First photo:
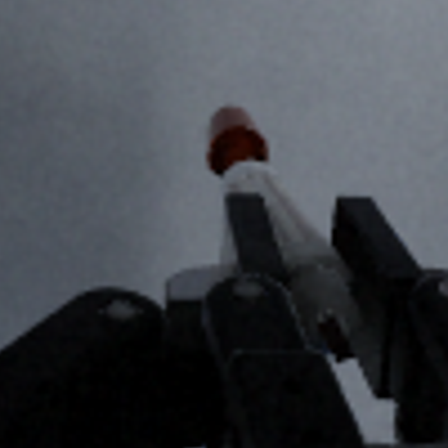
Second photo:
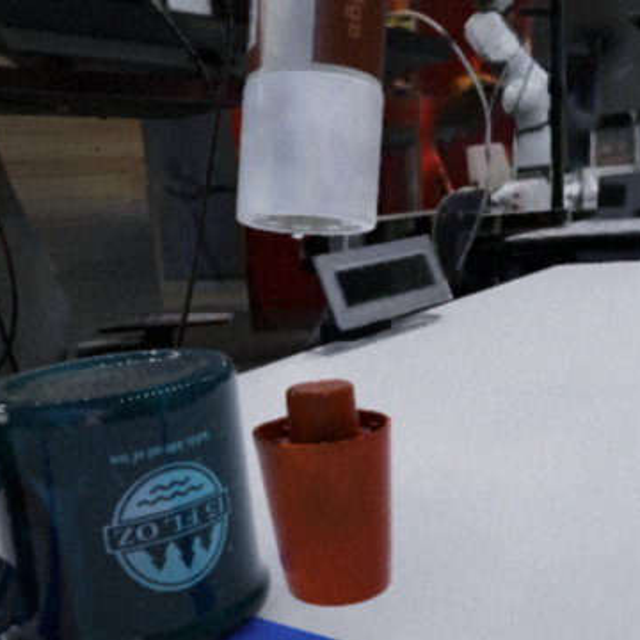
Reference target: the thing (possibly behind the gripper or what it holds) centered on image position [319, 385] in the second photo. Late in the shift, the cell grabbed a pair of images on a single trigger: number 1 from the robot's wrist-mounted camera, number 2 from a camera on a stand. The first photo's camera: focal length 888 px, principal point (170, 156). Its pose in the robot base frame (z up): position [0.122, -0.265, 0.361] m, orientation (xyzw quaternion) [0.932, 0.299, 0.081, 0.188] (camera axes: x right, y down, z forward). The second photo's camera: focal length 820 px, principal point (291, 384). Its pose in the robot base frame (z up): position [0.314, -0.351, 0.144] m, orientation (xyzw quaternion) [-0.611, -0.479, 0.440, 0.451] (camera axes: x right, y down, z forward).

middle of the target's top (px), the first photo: (240, 161)
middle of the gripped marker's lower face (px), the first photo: (249, 191)
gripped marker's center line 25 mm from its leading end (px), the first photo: (262, 213)
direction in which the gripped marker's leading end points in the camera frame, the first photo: [-0.04, -0.18, 0.98]
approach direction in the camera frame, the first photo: [-0.04, -0.40, 0.92]
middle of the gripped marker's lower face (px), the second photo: (305, 225)
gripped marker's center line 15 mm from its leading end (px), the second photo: (312, 106)
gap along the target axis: 21.0 mm
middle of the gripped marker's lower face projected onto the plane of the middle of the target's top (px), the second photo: (322, 385)
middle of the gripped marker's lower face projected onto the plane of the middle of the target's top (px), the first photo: (241, 160)
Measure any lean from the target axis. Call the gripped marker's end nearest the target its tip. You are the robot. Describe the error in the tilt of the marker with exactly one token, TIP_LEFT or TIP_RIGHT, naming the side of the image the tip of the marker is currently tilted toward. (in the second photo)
TIP_LEFT
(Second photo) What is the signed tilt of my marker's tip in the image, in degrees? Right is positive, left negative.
-9°
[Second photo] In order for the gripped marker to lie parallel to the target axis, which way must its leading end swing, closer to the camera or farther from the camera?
farther
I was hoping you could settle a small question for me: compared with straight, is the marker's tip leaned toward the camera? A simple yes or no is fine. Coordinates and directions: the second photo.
Yes
